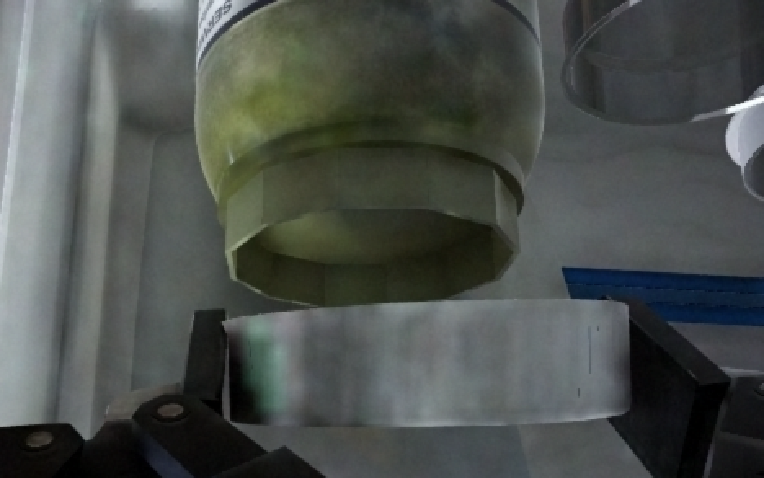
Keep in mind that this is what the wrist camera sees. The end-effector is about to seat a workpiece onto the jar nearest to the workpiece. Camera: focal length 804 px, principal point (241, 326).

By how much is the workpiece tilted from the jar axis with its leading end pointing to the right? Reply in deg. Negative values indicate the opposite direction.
-1

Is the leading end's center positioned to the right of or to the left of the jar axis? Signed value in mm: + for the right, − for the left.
+9.3

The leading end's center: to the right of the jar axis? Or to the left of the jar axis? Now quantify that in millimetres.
Right, 9.3 mm

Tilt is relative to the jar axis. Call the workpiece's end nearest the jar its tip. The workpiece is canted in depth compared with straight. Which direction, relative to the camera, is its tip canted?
Toward the camera

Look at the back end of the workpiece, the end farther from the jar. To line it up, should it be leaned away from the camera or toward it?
Toward it

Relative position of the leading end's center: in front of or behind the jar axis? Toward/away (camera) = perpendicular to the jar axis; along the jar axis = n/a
In front

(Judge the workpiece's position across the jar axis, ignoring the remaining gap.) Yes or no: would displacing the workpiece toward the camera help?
No

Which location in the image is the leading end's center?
(413, 316)

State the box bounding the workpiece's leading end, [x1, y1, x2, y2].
[221, 297, 627, 329]

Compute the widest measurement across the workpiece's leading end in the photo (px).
406 px

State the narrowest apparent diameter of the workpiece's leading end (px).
27 px

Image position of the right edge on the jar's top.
(517, 260)

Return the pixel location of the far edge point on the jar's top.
(371, 309)

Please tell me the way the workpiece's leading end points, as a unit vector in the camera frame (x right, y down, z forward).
[-0.03, -1.00, 0.06]

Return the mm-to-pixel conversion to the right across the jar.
4.3

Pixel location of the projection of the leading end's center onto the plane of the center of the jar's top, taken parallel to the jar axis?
(409, 216)

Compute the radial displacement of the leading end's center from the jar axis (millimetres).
30.2 mm

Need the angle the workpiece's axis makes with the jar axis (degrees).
13°
